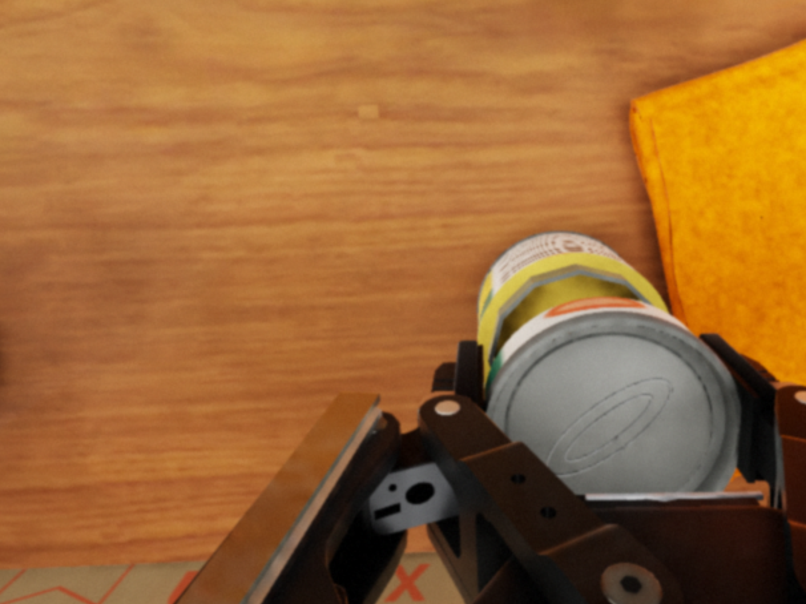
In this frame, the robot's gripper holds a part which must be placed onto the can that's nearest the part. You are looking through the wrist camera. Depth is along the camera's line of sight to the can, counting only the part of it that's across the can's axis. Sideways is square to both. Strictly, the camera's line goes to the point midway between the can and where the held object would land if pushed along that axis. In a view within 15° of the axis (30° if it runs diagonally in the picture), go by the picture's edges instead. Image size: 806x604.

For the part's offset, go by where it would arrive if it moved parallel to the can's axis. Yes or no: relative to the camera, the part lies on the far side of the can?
Yes
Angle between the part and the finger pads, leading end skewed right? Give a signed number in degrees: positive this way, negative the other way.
0
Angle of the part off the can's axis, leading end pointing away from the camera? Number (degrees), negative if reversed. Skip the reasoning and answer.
-4
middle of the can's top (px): (580, 359)
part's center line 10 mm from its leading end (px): (608, 429)
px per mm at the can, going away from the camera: 3.1
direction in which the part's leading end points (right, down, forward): [0.03, -0.22, 0.97]
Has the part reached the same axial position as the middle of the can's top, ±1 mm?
no
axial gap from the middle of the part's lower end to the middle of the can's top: 21.2 mm
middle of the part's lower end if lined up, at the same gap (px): (594, 390)
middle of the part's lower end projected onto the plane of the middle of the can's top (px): (585, 375)
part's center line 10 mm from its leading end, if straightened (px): (608, 426)
